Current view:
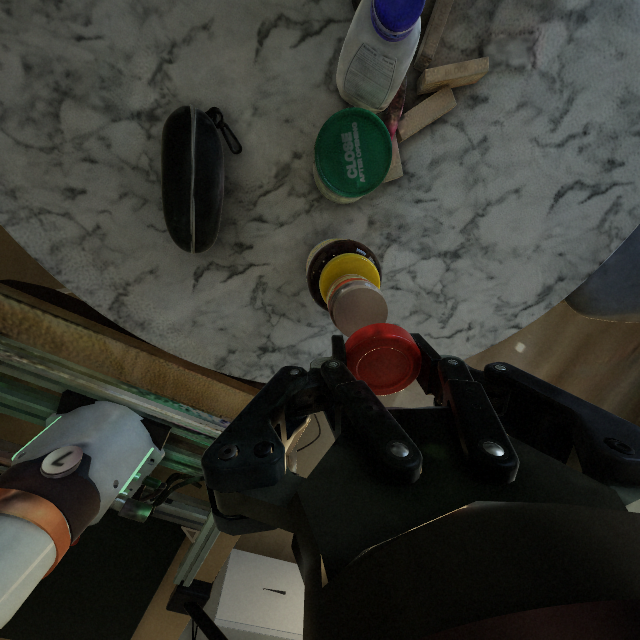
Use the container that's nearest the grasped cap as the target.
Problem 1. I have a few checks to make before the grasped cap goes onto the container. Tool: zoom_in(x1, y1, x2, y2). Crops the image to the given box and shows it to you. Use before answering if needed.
zoom_in(280, 220, 460, 400)
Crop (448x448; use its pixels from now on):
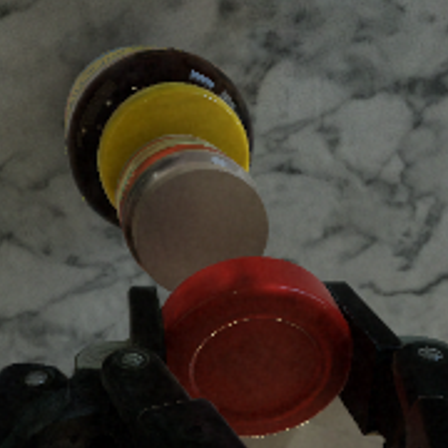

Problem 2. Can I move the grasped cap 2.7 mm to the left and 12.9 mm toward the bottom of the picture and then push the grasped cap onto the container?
Not yet. That move goes the wrong way. Tilt the grasped cap's back end 4° to the right and 13° toward the top of the picture, pivoting on its leading end. Shift the grasped cap 2.7 mm to the left and 12.9 mm toward the top of the picture. Then slide it straight on.

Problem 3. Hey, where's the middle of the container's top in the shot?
(202, 235)

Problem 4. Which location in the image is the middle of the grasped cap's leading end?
(245, 333)

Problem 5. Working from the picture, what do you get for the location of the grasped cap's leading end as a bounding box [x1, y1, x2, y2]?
[154, 256, 337, 399]

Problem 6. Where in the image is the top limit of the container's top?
(205, 167)

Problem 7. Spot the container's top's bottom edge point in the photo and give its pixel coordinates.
(199, 298)

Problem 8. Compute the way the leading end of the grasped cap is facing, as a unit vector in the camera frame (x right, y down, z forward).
[0.02, -0.51, 0.86]

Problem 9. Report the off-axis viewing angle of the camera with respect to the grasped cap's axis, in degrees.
39°

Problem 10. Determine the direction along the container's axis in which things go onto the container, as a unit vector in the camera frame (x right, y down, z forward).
[-0.05, -0.30, 0.95]

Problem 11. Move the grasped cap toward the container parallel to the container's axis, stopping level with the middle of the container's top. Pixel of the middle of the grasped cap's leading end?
(209, 276)

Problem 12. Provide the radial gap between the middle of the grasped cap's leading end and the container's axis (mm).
13.2 mm
